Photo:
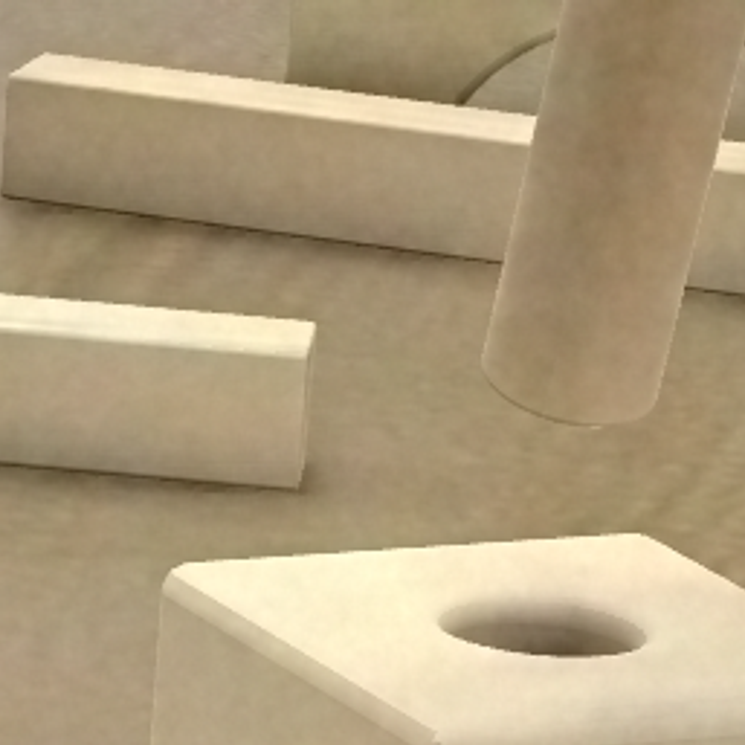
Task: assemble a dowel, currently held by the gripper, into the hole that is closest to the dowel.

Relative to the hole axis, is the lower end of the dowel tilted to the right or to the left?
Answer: left
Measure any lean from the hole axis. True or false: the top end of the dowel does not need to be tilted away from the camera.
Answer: False
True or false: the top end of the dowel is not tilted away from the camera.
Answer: True
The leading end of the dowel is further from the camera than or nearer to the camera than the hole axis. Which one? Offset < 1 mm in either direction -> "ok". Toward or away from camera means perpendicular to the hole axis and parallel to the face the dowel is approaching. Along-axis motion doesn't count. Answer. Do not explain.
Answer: ok
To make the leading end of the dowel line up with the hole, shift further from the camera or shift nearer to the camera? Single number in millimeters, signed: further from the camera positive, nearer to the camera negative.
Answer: +0.2
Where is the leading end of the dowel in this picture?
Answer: [568, 383]
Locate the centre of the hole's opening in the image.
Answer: [543, 622]
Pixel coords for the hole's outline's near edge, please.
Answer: [540, 650]
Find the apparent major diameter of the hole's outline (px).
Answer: 205 px
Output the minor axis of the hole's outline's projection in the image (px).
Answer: 56 px
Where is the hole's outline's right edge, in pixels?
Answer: [646, 631]
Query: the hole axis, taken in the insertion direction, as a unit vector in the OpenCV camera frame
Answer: [-0.08, 0.95, 0.31]
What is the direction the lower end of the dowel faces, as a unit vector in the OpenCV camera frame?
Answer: [-0.19, 0.81, 0.55]
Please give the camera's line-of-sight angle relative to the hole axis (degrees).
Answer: 74°
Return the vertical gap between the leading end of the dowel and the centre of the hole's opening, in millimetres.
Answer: 12.3 mm
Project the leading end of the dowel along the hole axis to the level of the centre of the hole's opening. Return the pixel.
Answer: [546, 624]
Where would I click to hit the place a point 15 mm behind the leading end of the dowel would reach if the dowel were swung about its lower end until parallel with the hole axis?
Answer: [594, 85]
